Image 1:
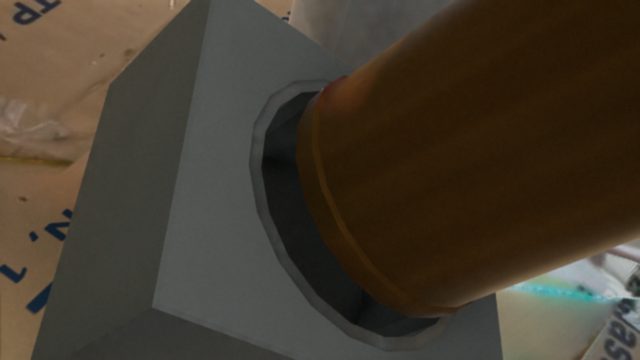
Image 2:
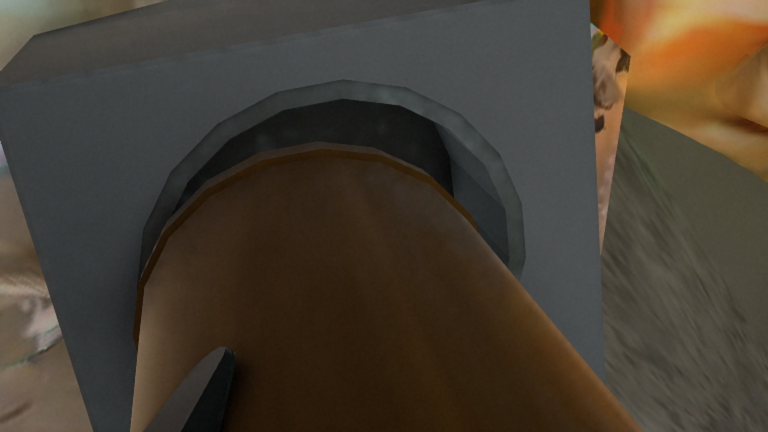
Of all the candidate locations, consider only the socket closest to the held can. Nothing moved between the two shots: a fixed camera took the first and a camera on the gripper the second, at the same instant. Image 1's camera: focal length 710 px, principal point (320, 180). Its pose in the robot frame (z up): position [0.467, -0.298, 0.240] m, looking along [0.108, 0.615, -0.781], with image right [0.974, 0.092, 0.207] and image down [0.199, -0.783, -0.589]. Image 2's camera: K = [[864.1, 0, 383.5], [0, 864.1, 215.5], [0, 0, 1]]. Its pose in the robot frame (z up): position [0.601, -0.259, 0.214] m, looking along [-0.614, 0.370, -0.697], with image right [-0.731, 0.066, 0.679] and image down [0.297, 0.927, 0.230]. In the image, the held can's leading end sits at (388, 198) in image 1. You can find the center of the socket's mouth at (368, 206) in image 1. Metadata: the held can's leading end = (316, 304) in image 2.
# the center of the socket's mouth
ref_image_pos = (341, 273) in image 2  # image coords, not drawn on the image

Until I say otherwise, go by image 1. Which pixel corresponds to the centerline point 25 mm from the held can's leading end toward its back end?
(459, 160)

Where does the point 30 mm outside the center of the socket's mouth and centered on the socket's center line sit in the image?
(454, 159)

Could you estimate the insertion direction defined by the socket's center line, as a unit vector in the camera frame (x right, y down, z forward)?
[-0.66, 0.41, 0.62]

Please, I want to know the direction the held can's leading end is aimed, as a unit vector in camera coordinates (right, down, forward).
[-0.68, 0.41, 0.61]

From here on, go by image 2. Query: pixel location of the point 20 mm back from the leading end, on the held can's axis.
(331, 353)

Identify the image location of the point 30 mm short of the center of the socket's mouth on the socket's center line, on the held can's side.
(372, 343)

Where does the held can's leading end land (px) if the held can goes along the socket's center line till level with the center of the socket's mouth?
(315, 301)

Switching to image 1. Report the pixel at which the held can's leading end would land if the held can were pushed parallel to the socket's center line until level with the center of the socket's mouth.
(384, 200)

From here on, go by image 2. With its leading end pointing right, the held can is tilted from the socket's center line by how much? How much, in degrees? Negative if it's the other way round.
1

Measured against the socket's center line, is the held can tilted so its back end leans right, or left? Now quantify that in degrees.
1 degree left

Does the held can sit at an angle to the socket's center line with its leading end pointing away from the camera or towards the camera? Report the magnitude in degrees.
0 degrees

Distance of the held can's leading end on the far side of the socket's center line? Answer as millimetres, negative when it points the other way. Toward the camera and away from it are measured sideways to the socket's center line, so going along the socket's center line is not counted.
3.9

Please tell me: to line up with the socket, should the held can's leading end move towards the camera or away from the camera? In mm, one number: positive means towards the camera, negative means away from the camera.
3.9

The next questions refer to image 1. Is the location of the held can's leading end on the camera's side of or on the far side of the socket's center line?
far side

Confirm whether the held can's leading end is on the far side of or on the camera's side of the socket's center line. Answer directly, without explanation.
far side
